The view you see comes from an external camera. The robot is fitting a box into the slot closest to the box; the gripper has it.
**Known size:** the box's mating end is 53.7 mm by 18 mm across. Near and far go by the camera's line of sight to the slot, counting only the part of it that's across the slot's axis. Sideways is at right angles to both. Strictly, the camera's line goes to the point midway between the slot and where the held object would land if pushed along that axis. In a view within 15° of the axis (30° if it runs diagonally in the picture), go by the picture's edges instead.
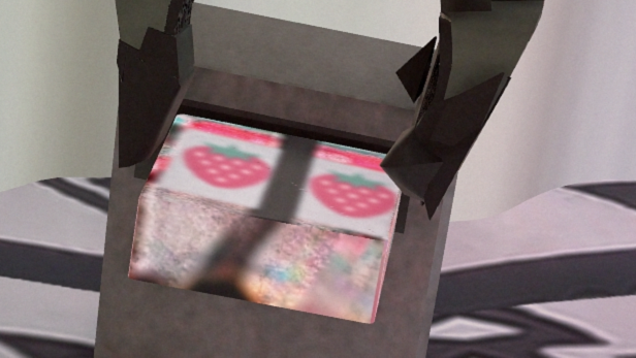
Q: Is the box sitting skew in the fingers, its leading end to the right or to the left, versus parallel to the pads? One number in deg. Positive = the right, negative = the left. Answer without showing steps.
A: +4
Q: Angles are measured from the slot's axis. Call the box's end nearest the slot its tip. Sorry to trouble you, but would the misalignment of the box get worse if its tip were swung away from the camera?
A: Yes
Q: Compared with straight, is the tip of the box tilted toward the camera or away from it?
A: The tip is tilted 8° away from the camera.
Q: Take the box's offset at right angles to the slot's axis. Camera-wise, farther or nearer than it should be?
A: Nearer
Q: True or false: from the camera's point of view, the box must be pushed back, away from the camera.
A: True
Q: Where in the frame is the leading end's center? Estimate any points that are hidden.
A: x=286, y=172
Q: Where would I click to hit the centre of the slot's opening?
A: x=273, y=162
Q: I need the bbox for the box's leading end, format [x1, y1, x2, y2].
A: [167, 111, 407, 232]
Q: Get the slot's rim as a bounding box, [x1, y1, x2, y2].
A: [154, 100, 396, 223]
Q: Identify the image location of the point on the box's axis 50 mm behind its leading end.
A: x=243, y=242
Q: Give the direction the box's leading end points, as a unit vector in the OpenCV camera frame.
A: [0.16, -0.27, 0.95]
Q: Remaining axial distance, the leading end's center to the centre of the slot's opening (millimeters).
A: 6.7 mm
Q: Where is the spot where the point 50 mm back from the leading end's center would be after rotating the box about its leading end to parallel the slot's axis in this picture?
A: x=234, y=273
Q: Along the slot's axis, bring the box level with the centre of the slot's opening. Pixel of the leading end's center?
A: x=292, y=159
